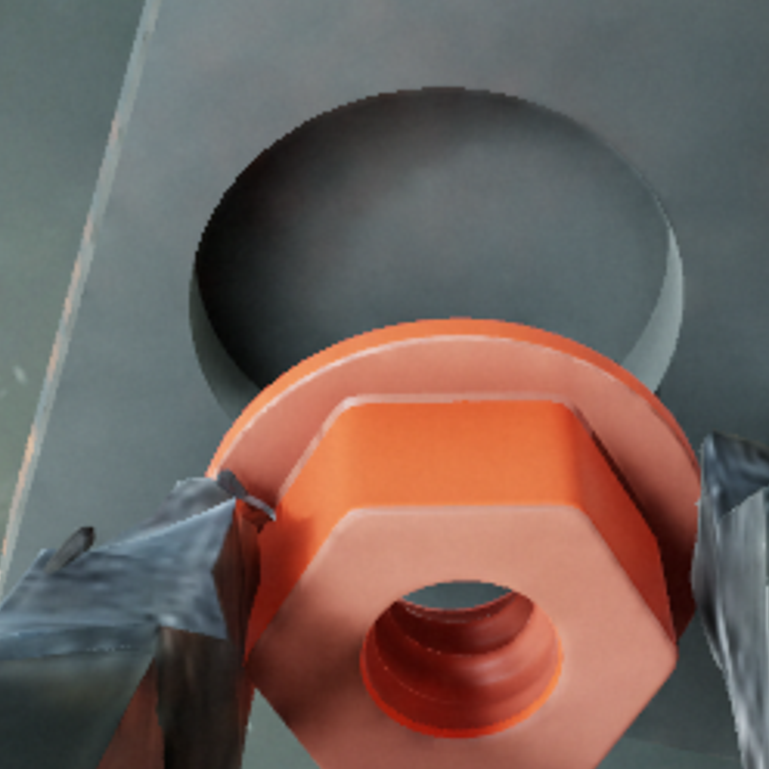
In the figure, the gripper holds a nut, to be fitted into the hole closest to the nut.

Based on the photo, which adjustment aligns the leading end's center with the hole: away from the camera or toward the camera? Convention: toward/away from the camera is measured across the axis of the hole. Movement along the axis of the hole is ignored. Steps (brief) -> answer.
Leading end at (452, 532), hole at (436, 310)
Gap along the axis ≈ 24.5 mm
Pushed straight in, it lands at (436, 337)
Its miss has a component of 27.0 px away from the camera
Scale that way ≈ 11.08 px/mm
Offset = 27.0 / 11.08 = 2.4 mm
Answer: toward

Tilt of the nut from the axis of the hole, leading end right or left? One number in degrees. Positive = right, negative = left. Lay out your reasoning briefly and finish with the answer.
Leading end at (452, 532)
10 mm back along its center line: (459, 626)
If it were straight, that would be at (460, 628)
The difference has a component of 0.8 px left
At about 15.77 px/mm, that's 0.8 / 15.77 = 0.1 mm
Its rear end leans asin(0.1 / 10) = 1° that way, so its leading end points right
Answer: 1

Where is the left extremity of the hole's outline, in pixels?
(190, 330)

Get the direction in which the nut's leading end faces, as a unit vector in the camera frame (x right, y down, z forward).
[-0.03, -0.49, 0.87]

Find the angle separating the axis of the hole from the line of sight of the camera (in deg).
32 deg
